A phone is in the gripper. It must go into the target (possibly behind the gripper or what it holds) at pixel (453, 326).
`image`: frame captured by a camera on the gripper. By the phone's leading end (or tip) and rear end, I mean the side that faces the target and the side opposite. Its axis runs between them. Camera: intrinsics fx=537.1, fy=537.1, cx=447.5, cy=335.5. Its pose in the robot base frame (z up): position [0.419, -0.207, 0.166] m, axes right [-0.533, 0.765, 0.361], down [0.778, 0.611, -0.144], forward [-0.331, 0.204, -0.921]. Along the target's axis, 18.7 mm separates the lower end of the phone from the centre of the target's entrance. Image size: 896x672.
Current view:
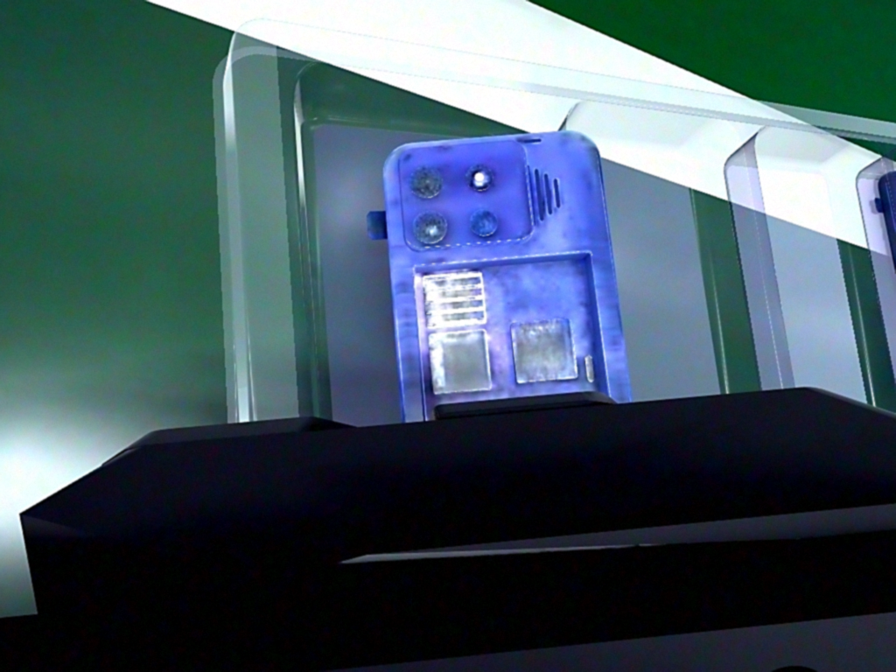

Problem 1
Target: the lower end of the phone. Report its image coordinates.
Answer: x=499, y=396

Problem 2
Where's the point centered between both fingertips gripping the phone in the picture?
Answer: x=416, y=466

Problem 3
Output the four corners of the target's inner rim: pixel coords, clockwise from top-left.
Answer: x=288, y=53, x=543, y=90, x=605, y=578, x=328, y=651

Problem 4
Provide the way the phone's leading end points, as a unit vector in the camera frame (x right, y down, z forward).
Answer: [0.00, 0.13, 0.99]

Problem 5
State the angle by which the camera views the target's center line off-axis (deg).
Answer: 24°

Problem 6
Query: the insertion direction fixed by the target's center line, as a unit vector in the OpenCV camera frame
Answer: [-0.36, 0.14, 0.92]

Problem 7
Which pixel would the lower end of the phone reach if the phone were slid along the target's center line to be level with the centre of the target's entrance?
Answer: x=470, y=398

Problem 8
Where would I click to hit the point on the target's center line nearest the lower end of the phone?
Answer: x=479, y=315

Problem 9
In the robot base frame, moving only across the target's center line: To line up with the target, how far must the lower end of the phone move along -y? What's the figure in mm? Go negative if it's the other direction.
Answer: 16

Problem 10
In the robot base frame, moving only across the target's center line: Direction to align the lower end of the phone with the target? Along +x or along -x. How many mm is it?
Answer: -x, 14 mm

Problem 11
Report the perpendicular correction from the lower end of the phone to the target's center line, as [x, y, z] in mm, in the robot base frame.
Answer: [-14.0, -16.4, 0.0]

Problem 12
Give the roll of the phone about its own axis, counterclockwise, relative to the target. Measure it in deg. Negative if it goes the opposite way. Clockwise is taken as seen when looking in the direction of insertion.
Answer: -1

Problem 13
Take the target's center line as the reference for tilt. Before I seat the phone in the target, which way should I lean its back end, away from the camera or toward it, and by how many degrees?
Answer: Away from the camera, by 21 degrees.

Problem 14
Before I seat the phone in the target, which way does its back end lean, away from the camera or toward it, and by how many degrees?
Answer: Toward the camera, by 21 degrees.

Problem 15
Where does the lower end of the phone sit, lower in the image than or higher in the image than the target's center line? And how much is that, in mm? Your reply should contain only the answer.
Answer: Lower, 22 mm

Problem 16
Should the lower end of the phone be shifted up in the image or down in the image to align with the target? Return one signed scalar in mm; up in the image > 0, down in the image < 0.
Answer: 22

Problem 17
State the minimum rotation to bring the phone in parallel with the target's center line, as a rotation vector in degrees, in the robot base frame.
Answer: [-16, -13, 0]

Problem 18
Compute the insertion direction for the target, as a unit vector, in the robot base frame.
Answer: [0.00, 0.00, -1.00]

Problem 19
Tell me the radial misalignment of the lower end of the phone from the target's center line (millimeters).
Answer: 22 mm
